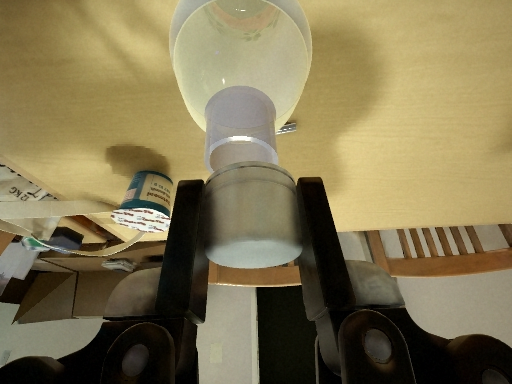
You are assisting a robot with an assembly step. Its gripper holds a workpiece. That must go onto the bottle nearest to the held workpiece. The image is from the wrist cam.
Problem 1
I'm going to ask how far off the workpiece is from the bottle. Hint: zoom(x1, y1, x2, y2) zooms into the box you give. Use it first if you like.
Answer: zoom(170, 90, 360, 280)
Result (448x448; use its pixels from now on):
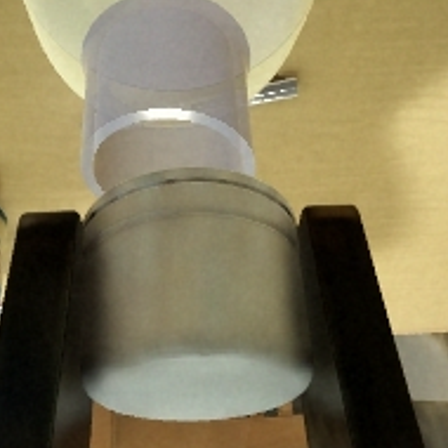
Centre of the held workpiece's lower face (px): (188, 233)
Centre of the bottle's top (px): (169, 173)
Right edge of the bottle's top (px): (257, 173)
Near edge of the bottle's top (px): (167, 108)
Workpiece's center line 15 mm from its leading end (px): (192, 326)
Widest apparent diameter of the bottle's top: 177 px
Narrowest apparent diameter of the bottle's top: 113 px
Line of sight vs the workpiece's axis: 57°
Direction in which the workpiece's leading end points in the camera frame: [-0.04, -0.84, 0.53]
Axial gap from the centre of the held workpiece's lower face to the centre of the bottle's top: 5.4 mm
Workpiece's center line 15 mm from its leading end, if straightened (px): (190, 327)
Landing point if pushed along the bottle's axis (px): (188, 204)
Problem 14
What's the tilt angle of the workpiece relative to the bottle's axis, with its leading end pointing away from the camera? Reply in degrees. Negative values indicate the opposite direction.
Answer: 0
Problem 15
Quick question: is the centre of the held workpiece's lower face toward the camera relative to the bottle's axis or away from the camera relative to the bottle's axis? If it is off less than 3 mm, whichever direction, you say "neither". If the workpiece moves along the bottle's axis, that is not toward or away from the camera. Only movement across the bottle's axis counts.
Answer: Away
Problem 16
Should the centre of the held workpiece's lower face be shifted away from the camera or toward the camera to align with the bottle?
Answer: Toward
